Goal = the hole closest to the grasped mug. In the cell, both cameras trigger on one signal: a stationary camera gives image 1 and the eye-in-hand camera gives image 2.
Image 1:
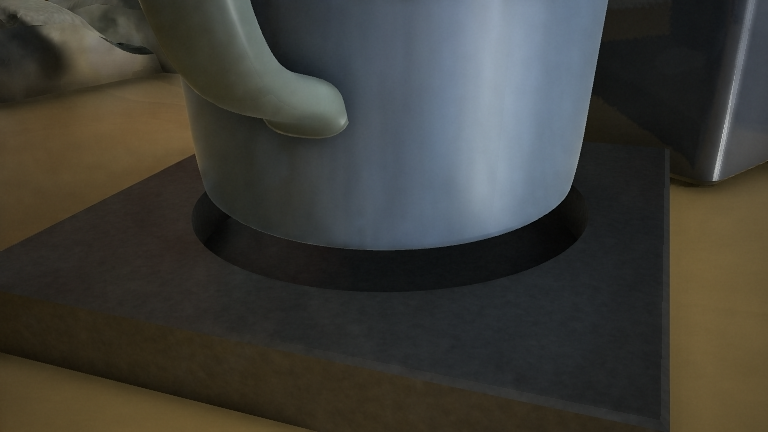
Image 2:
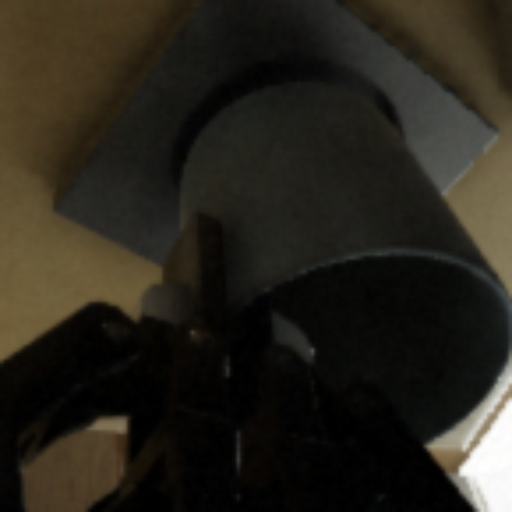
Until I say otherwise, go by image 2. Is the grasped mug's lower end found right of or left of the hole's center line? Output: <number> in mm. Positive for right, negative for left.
-0.5
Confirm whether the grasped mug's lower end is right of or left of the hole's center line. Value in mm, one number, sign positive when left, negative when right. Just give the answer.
0.5
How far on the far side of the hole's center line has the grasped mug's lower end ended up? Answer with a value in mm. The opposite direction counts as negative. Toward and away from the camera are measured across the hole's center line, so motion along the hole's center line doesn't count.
0.2
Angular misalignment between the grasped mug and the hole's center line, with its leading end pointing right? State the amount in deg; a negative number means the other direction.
1.4
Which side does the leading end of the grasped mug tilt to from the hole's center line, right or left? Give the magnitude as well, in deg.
right, 1.4°
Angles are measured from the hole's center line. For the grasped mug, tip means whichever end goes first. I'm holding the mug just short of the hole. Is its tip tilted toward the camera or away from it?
Toward the camera.
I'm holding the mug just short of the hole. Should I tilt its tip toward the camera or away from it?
Away from the camera.
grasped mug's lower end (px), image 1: (387, 165)
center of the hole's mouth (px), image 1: (389, 197)
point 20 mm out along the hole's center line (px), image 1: (387, 109)
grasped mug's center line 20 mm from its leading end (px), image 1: (386, 74)
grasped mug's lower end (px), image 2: (294, 182)
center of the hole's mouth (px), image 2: (291, 169)
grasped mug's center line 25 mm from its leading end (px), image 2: (308, 226)
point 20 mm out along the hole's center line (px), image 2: (302, 200)
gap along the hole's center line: 7.7 mm
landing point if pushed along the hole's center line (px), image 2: (289, 170)
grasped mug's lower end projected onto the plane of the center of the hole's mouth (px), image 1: (388, 198)
